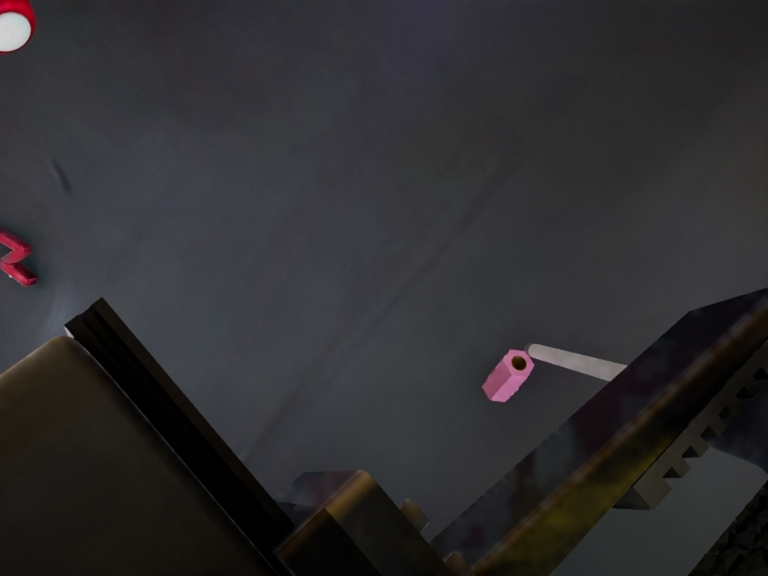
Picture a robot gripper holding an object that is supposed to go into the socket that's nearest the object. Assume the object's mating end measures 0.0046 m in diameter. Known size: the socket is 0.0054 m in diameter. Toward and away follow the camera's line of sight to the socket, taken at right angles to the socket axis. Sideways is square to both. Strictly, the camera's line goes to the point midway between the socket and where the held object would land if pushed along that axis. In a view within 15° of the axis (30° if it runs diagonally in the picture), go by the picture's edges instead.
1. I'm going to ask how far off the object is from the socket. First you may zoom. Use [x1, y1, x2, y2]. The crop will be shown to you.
[480, 260, 600, 380]
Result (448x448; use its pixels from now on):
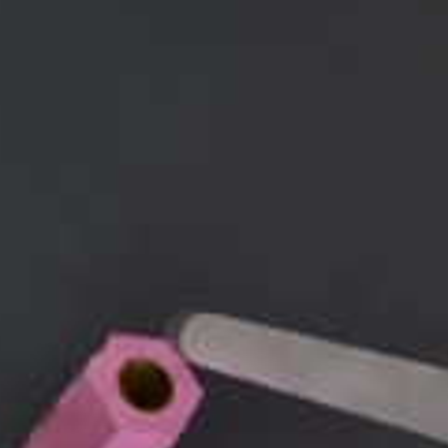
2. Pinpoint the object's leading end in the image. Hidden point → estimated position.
(172, 330)
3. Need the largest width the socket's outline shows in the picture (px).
58
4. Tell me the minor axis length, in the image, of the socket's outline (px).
48
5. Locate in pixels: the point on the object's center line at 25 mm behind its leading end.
(237, 348)
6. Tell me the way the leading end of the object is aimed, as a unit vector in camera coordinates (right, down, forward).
[-0.06, 0.01, 1.00]
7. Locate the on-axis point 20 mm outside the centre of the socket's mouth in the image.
(225, 293)
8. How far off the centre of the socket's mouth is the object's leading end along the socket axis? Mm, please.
11.5 mm
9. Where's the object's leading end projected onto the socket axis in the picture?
(190, 333)
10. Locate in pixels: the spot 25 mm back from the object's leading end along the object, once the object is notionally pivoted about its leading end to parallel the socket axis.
(279, 205)
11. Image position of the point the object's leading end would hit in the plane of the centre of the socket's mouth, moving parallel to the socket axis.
(128, 381)
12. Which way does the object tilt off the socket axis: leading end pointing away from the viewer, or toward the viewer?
away
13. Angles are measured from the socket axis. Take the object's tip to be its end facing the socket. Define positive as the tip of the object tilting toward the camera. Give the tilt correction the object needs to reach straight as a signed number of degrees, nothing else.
28
